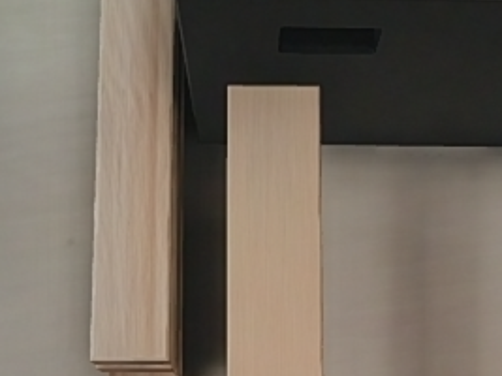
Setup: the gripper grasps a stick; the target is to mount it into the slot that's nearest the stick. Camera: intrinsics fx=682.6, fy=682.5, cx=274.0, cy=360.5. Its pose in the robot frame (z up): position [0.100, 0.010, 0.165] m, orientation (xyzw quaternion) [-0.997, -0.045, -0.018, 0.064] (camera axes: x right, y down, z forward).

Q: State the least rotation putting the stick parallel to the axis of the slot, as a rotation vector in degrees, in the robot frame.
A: [-1, 0, 0]
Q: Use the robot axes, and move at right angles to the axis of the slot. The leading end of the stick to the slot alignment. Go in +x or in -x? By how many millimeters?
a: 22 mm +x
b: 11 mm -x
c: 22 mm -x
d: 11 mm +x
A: d
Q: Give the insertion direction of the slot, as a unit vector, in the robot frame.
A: [-0.09, 1.00, 0.00]
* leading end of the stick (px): (273, 92)
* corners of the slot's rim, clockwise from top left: (279, 26), (383, 28), (374, 55), (277, 53)
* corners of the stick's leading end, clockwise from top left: (227, 84), (320, 84), (317, 100), (229, 100)
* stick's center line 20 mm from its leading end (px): (273, 195)
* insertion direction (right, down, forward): [-0.01, -0.99, 0.13]
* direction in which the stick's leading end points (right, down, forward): [0.00, -0.99, 0.11]
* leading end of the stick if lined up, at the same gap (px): (329, 92)
